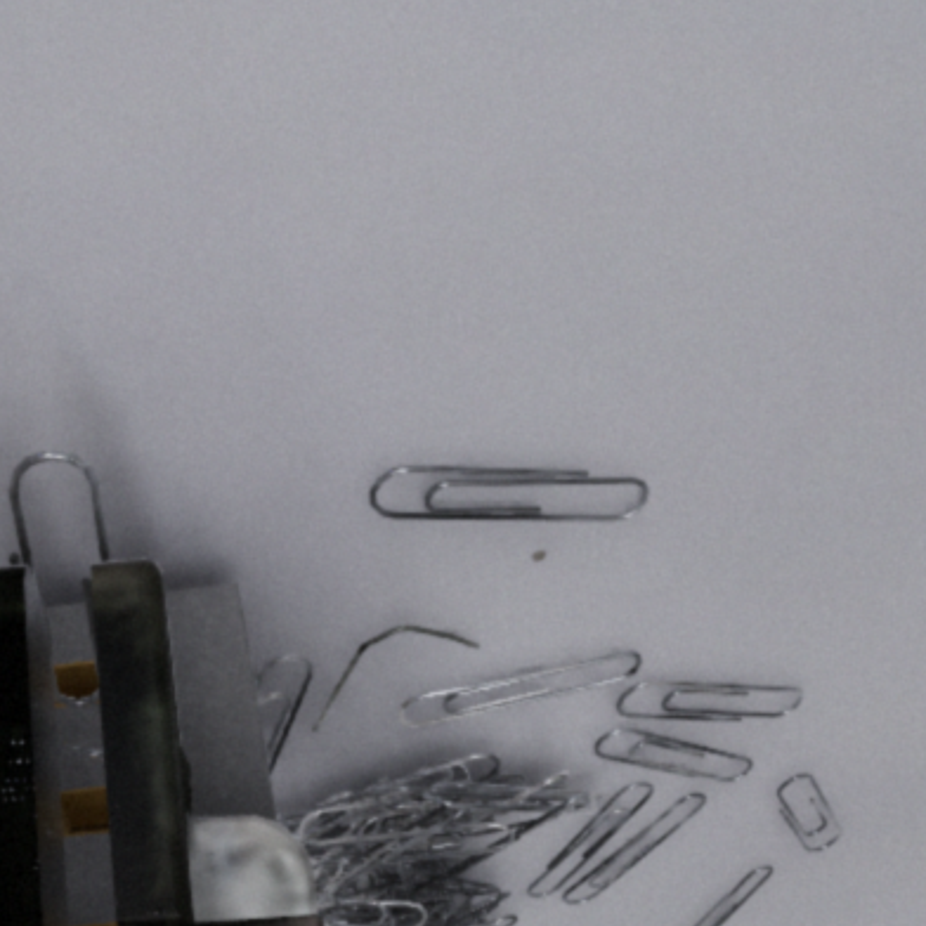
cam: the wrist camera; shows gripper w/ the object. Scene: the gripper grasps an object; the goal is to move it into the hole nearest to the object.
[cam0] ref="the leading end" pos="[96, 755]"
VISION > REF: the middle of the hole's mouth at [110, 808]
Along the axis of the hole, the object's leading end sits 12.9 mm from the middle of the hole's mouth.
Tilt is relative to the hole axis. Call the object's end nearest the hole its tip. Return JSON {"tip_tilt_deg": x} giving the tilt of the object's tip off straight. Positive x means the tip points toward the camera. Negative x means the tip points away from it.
{"tip_tilt_deg": 15}
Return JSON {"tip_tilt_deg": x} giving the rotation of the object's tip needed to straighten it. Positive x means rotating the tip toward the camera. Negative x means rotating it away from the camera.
{"tip_tilt_deg": -15}
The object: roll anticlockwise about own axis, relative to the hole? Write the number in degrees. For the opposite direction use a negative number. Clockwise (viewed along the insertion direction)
-1
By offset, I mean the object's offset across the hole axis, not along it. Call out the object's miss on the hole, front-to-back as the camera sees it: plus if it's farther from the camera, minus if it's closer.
+2.7 mm
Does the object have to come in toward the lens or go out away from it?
in
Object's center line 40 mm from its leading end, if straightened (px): [50, 606]
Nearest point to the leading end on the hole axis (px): [100, 775]
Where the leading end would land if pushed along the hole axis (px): [107, 790]
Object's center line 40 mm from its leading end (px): [53, 520]
